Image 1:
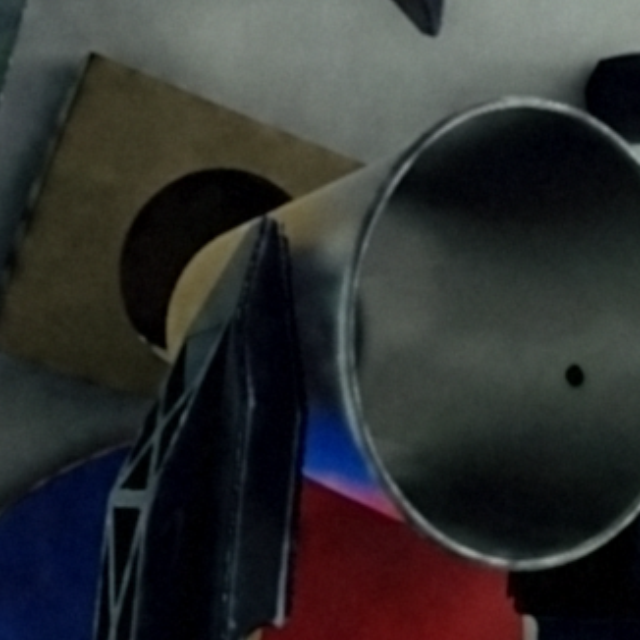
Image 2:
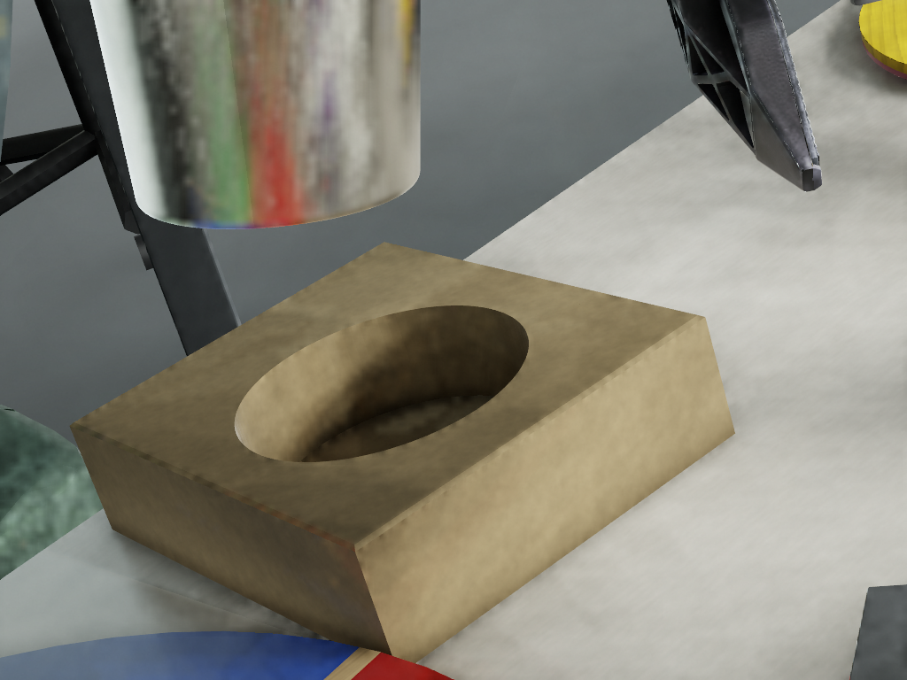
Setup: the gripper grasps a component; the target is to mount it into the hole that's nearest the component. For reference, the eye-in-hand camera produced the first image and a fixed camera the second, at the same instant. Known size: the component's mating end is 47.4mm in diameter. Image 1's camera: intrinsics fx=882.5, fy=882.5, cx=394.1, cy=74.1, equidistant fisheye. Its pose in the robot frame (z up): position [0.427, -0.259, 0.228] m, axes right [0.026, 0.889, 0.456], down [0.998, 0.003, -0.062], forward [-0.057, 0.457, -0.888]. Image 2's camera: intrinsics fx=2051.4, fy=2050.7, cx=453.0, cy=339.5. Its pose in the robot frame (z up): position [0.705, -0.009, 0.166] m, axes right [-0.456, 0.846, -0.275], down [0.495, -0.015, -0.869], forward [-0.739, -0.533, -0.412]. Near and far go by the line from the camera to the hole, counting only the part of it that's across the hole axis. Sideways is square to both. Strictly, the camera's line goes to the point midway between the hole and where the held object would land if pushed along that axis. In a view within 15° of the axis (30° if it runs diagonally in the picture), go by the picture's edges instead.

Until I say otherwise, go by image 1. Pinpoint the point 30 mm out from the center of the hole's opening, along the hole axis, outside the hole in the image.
(262, 293)
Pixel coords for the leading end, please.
(269, 333)
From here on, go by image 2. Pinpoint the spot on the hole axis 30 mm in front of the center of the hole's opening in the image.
(326, 218)
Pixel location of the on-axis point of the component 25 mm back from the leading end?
(261, 32)
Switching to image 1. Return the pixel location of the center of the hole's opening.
(222, 272)
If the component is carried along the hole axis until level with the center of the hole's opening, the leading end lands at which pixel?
(217, 300)
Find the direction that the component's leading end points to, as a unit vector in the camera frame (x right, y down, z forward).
[-0.55, 0.24, 0.80]
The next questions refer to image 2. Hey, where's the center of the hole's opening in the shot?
(380, 379)
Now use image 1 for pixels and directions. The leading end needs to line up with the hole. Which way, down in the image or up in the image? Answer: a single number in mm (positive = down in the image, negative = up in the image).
-6.6
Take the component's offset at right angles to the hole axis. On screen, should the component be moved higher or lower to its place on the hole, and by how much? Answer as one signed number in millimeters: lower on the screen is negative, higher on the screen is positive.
+6.6 mm
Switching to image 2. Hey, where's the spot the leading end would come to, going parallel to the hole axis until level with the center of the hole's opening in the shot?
(352, 400)
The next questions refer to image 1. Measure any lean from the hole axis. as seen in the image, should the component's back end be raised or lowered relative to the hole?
it should be lowered.
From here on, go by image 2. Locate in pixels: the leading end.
(279, 190)
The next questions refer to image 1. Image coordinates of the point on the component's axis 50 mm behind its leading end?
(409, 335)
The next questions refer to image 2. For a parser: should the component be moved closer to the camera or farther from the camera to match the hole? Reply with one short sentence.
It should be moved farther from the camera.
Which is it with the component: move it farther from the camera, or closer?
Move it farther from the camera, 4.3 mm.
